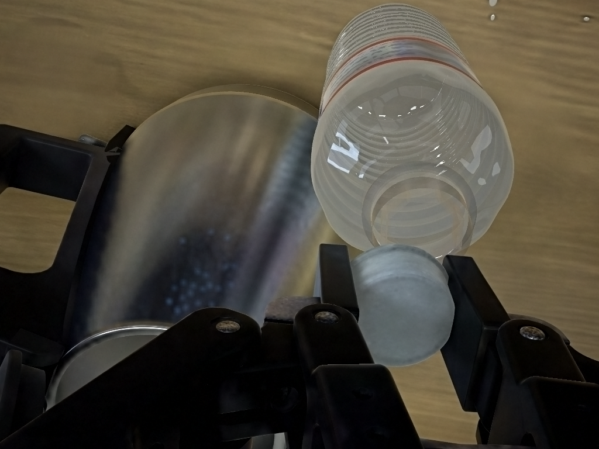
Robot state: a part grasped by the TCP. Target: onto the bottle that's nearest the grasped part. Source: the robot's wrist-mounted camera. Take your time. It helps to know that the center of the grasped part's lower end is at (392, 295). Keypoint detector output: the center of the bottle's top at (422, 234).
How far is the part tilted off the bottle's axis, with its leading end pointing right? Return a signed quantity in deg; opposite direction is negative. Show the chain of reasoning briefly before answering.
Leading end at (392, 295)
10 mm back along its center line: (398, 317)
If it were straight, that would be at (394, 318)
The difference has a component of 3.9 px right
At about 4.3 px/mm, that's 3.9 / 4.3 = 0.9 mm
Its rear end leans asin(0.9 / 10) = 5° that way, so its leading end points left
=> -5
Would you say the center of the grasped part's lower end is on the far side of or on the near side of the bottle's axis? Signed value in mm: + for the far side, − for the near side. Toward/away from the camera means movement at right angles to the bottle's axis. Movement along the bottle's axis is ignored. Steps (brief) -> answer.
Leading end at (392, 295), bottle at (422, 234)
Gap along the axis ≈ 11.1 mm
Pushed straight on, it lands at (390, 273)
Its miss has a component of 34.9 px to the far side
Scale that way ≈ 3.39 px/mm
Offset = 34.9 / 3.39 = 10.3 mm
=> 10.3
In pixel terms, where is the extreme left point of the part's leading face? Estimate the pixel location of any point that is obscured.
(334, 304)
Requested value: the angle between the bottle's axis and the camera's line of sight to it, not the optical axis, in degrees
27
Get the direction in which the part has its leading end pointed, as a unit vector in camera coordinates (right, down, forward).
[-0.01, -0.42, 0.91]
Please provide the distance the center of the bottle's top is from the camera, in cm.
17.3 cm
